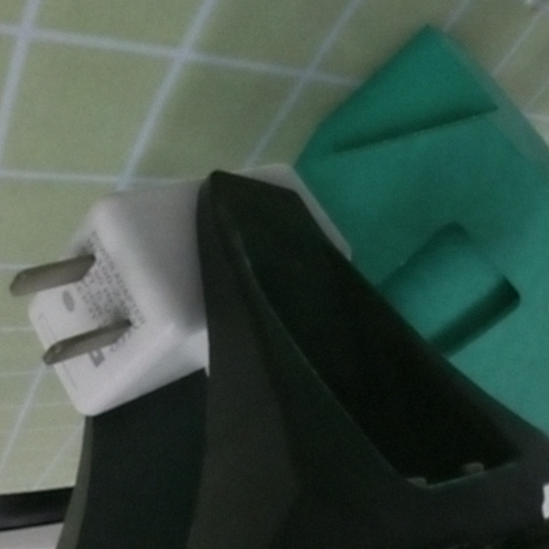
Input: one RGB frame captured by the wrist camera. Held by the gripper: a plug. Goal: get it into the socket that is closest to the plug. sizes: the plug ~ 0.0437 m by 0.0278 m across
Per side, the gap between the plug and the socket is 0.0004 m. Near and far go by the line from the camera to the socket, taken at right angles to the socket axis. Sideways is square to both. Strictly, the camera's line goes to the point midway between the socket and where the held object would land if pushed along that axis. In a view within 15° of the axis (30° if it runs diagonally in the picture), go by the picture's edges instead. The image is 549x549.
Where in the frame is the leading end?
(270, 257)

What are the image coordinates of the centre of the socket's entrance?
(429, 309)

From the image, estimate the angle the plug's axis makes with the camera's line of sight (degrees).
41°

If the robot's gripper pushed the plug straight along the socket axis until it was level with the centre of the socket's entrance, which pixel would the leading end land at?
(327, 230)

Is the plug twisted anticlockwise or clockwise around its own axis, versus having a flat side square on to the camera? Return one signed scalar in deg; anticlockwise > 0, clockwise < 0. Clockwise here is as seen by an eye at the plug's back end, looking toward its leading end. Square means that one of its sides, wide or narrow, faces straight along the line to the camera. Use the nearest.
18

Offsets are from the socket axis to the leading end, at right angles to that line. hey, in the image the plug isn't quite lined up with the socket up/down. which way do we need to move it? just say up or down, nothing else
down

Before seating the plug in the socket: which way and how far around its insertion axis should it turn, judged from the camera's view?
counterclockwise 2°

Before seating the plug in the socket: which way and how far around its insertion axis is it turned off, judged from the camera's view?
clockwise 2°

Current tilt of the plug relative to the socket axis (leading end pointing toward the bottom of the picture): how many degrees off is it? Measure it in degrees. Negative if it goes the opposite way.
4

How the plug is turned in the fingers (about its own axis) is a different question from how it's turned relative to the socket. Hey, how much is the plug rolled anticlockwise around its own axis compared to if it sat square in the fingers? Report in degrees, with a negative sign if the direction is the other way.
-1

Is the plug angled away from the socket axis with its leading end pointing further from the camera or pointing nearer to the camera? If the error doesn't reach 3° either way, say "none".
none

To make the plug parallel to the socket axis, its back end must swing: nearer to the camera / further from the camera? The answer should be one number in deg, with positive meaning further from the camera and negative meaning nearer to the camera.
-1

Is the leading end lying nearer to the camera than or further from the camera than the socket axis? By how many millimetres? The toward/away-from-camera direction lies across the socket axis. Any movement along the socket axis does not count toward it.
further, 11.8 mm

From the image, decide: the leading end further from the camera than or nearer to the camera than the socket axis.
further
